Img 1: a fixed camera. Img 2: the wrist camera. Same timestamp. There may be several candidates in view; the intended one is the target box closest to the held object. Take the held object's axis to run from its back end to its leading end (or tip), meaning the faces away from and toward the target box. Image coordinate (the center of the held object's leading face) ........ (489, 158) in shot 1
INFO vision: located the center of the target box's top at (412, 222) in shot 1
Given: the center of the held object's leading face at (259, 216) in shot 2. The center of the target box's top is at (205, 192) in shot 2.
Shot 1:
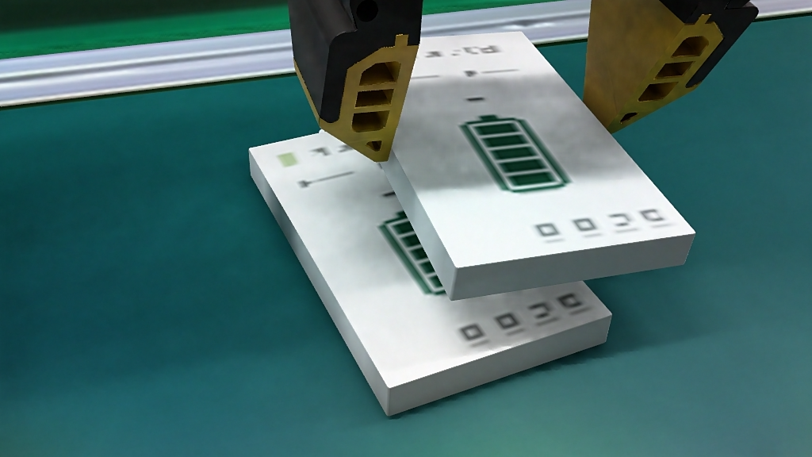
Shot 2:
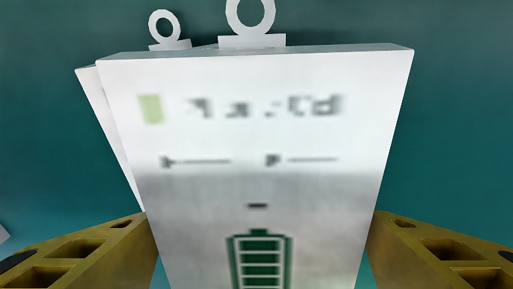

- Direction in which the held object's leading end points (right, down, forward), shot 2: [0.02, -0.48, 0.88]
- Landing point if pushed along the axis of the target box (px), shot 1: (484, 203)
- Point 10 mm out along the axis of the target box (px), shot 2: (200, 205)
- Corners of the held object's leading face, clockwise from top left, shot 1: (332, 72), (516, 59), (685, 265), (450, 302)

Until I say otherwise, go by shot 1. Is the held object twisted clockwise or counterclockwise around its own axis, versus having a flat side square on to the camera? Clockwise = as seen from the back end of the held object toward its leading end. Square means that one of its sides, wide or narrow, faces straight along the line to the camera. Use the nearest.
Counterclockwise
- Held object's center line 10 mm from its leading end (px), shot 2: (259, 236)

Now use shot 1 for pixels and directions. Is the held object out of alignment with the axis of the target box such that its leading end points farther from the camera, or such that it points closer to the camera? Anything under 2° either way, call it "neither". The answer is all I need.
neither

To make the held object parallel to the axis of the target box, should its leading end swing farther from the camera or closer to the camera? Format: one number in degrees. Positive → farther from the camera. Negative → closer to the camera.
1
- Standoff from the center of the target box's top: 19.6 mm

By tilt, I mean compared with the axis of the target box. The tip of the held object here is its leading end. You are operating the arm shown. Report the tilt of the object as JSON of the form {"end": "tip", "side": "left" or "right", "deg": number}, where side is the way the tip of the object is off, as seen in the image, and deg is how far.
{"end": "tip", "side": "left", "deg": 3}

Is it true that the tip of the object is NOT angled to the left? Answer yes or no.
no

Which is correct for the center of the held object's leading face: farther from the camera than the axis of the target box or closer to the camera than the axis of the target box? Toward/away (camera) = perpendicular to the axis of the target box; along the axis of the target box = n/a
Farther

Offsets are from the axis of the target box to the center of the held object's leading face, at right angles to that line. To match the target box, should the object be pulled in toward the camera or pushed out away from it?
Pulled in
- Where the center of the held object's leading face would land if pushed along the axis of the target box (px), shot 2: (262, 187)
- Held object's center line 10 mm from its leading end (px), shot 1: (493, 134)
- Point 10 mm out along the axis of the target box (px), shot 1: (413, 200)

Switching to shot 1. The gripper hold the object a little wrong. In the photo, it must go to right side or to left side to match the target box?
Left side

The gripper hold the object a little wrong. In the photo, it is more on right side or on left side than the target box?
Right side

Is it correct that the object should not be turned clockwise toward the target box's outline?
Yes

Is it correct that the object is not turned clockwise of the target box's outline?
No
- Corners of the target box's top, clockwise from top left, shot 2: (71, 68), (265, 37), (295, 274), (173, 277)
